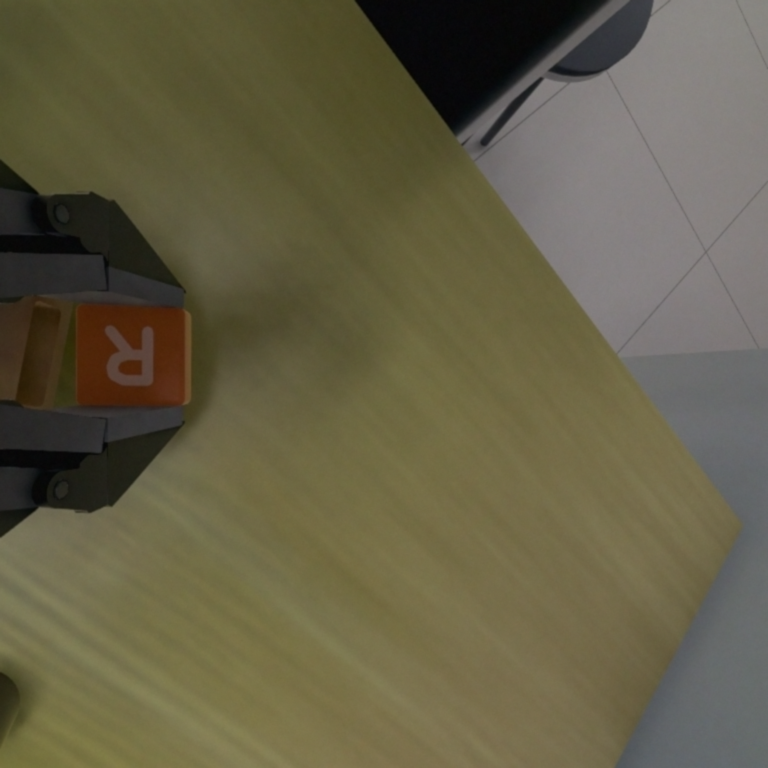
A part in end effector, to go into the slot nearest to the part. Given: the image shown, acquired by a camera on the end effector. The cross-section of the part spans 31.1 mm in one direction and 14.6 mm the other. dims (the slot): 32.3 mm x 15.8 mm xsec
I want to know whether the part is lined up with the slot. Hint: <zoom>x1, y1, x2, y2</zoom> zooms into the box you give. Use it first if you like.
<zoom>0, 180, 250, 430</zoom>
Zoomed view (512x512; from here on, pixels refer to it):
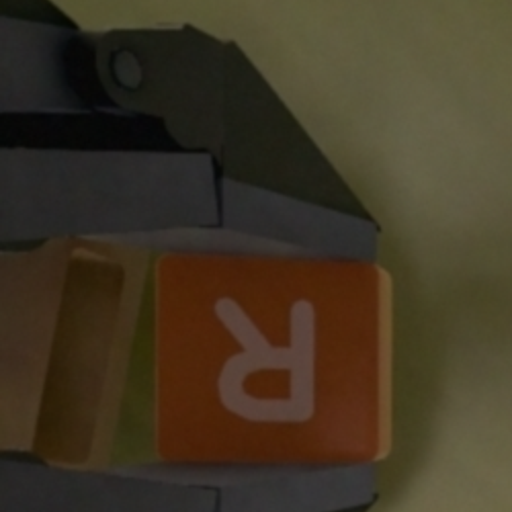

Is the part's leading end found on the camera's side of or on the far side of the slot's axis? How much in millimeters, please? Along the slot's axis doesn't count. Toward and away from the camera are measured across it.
0.5 mm to the camera's side

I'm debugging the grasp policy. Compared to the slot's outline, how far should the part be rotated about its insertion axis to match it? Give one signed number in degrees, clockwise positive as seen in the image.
4°

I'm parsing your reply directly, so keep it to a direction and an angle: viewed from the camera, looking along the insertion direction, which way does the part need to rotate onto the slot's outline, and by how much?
clockwise 4°

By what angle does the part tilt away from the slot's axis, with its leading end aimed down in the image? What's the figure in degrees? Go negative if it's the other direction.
8

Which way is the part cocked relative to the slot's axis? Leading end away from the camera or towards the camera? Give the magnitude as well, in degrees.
5° towards
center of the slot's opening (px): [80, 359]
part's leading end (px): [169, 359]
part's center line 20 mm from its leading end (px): [310, 362]
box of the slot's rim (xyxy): [27, 244, 127, 465]
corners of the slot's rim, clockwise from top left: [71, 244], [127, 265], [87, 465], [27, 464]
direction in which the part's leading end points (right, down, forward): [-0.98, -0.01, -0.21]
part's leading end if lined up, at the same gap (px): [169, 373]
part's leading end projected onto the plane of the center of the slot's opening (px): [80, 346]
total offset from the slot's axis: 2.1 mm
